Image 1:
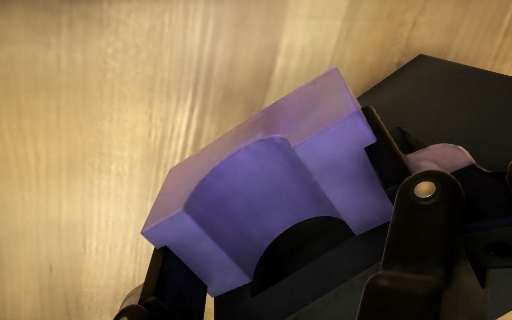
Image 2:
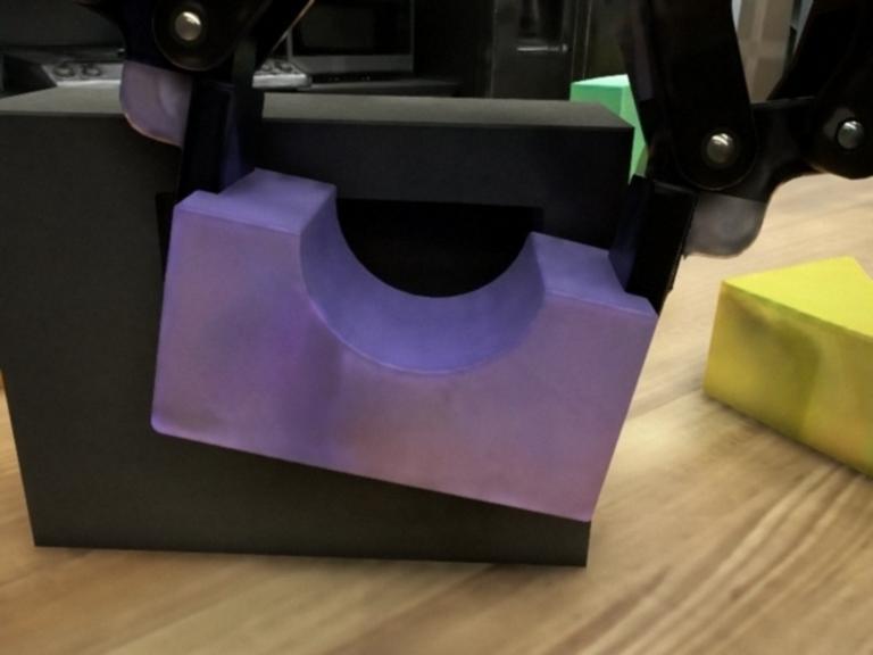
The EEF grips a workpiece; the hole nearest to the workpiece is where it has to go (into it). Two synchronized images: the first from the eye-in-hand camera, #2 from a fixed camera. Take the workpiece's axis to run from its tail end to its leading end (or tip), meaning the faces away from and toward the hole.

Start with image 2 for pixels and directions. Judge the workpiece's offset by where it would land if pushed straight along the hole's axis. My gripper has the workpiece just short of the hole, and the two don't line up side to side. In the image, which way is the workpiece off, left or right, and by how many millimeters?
Right, 11.7 mm
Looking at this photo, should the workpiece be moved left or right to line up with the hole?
It should be moved left.
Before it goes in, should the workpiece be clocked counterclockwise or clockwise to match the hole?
counterclockwise
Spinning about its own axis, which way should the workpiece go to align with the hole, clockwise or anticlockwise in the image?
It should go anticlockwise.
